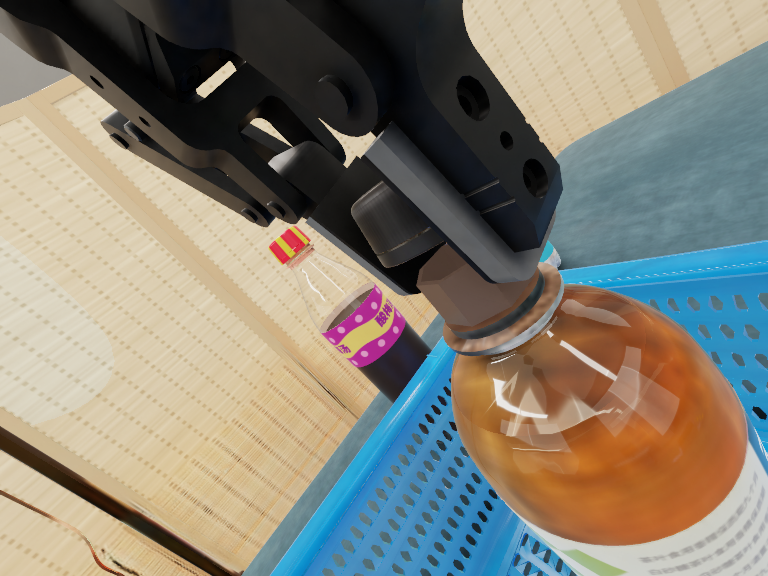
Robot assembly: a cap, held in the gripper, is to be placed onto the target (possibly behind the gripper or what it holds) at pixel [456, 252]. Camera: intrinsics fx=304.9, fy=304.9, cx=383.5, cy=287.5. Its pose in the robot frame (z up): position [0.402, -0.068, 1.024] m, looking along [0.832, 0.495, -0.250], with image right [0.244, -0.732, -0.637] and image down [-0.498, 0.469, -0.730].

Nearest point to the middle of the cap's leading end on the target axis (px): (440, 232)
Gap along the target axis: 6.2 mm

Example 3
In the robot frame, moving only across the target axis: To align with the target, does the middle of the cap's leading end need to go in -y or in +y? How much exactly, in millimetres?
-y, 1.6 mm
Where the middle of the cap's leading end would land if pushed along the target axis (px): (450, 252)

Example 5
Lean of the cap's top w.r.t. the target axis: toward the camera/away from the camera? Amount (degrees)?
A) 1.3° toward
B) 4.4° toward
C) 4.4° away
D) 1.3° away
C

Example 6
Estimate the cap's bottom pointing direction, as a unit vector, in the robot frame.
[-0.10, 0.08, -0.99]

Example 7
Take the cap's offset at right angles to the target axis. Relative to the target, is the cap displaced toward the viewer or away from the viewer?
Away from the viewer

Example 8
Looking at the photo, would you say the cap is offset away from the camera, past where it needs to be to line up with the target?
Yes

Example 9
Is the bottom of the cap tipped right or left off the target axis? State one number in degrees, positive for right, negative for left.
-6.1
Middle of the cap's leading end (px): (436, 233)
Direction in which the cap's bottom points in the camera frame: [0.55, 0.81, 0.20]

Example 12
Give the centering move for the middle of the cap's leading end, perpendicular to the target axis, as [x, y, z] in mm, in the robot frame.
[-1.9, -1.6, 0.0]
